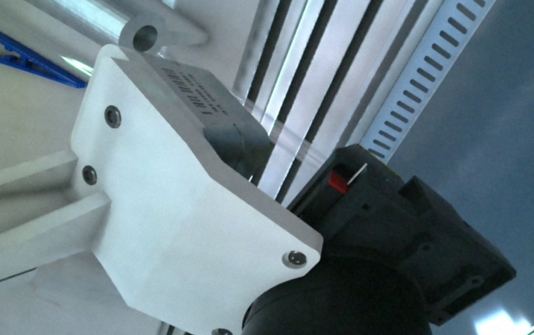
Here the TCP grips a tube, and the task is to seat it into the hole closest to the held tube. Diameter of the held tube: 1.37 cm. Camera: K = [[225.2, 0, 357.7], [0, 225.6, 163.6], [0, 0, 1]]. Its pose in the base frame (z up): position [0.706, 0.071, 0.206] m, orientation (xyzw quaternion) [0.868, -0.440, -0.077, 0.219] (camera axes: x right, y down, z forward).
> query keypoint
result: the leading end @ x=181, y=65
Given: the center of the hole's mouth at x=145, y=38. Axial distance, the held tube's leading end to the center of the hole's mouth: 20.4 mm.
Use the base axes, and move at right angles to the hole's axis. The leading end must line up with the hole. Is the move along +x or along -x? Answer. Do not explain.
+x

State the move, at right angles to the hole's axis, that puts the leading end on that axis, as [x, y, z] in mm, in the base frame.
[1.1, 0.0, -2.8]

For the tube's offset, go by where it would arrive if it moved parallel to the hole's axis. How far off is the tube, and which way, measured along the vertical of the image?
2.1 mm toward the bottom

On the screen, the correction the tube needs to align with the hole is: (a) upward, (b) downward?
(a) upward

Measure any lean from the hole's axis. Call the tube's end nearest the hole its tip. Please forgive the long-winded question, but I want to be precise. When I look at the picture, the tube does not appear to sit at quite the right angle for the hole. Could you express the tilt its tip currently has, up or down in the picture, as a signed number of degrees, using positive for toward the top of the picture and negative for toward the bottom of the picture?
+3°

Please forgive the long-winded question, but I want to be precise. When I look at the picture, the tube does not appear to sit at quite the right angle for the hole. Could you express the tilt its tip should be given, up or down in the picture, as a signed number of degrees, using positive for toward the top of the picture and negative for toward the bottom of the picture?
-3°

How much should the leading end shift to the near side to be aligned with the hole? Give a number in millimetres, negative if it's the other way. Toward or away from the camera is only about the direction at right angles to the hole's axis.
-2.2

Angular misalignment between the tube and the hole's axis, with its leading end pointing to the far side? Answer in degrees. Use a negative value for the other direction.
0

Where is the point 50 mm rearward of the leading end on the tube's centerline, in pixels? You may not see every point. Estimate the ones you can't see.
x=261, y=122

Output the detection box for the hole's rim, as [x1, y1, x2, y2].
[132, 25, 157, 52]

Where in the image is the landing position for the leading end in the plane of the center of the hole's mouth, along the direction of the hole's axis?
x=140, y=40
